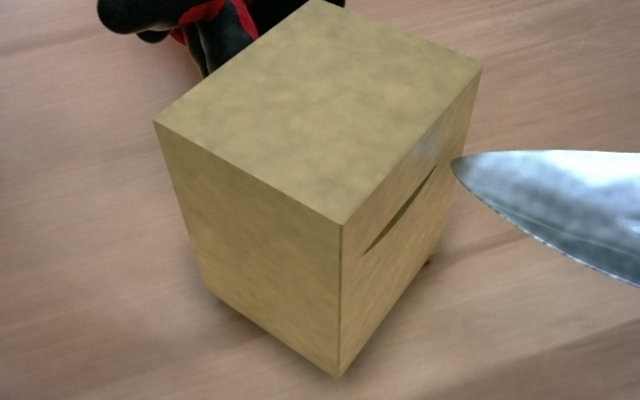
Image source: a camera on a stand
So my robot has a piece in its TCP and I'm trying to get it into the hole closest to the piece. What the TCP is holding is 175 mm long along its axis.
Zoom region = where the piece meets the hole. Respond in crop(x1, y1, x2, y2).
crop(290, 10, 630, 350)
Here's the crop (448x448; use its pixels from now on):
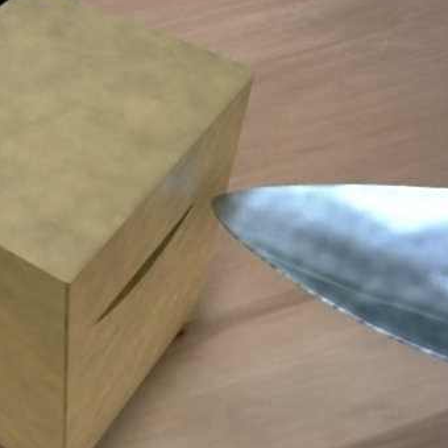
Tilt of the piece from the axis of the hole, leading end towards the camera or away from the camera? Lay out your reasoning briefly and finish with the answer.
If it were straight, the piece would be seen about 77° from end-on
It's seen about 73° from end-on
Its back end leans 77 - 73 = 4° towards the camera, so its leading end points away from the camera
So: Away
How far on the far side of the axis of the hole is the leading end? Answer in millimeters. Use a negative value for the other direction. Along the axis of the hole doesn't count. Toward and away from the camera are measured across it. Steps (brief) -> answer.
Leading end at (211, 200), hole at (145, 267)
Gap along the axis ≈ 3.2 mm
Pushed straight in, it lands at (198, 194)
Its miss has a component of 13.5 px away from the camera
Scale that way ≈ 1.21 px/mm
Offset = 13.5 / 1.21 = 11.2 mm
So: 11.2
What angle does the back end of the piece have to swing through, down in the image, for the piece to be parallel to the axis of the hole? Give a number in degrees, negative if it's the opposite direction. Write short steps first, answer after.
Leading end at (211, 200)
30 mm back along its center line: (350, 244)
If it were straight, that would be at (343, 261)
The difference has a component of 18.2 px up in the image
At about 5.0 px/mm, that's 18.2 / 5.0 = 3.6 mm
Its back end leans asin(3.6 / 30) = 7° that way, so its leading end points down in the image
So: 7
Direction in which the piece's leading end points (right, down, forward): [-0.83, -0.33, 0.46]
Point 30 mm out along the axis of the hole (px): (278, 337)
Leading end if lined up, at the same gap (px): (158, 274)
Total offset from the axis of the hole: 22.1 mm
